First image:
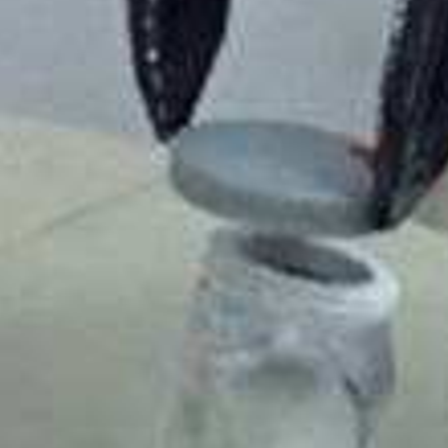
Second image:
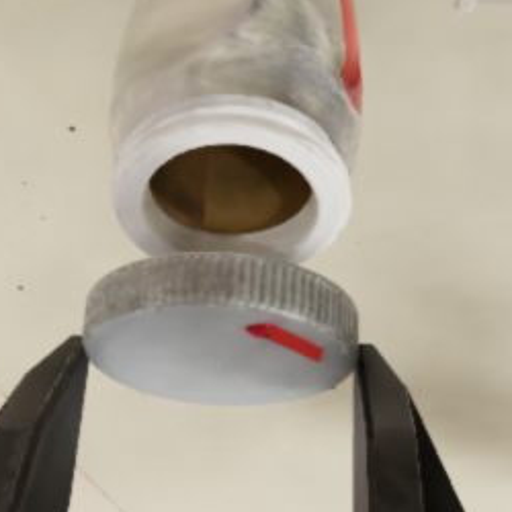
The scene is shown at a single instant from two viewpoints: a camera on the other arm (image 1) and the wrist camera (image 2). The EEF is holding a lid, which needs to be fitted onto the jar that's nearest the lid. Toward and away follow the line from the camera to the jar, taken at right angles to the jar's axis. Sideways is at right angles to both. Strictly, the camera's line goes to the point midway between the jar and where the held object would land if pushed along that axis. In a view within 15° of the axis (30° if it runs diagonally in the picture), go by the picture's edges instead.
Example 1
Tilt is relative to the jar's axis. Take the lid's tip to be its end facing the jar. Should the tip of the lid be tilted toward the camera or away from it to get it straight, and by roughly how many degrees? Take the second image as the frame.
Away from the camera, 9°
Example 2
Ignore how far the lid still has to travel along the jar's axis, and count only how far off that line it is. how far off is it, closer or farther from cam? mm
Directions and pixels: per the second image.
farther, 11.4 mm
